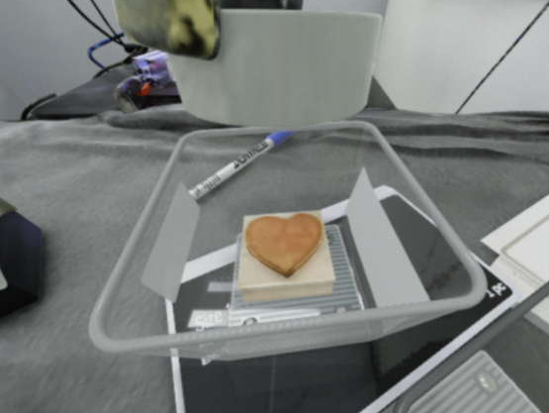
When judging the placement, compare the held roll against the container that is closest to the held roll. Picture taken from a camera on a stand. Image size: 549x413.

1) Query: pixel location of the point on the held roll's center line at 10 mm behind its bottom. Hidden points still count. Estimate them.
(275, 57)

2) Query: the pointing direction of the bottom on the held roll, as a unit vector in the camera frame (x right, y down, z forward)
[-0.01, 0.76, 0.65]

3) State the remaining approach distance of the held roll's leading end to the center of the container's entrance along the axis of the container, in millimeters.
27.7 mm

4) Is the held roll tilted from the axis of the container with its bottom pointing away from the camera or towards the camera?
Towards

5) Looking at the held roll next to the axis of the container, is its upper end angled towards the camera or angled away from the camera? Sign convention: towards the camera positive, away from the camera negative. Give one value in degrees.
-7

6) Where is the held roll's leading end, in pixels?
(277, 97)

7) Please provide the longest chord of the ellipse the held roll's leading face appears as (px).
182

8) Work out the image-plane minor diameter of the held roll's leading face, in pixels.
47

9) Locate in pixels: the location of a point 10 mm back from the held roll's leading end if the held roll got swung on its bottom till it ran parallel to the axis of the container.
(274, 58)

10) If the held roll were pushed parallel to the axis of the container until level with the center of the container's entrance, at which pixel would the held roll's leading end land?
(283, 170)

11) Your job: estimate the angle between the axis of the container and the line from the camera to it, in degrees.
50

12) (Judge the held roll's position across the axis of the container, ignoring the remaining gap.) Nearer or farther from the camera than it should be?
farther

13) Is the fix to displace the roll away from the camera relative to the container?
No

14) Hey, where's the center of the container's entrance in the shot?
(287, 184)
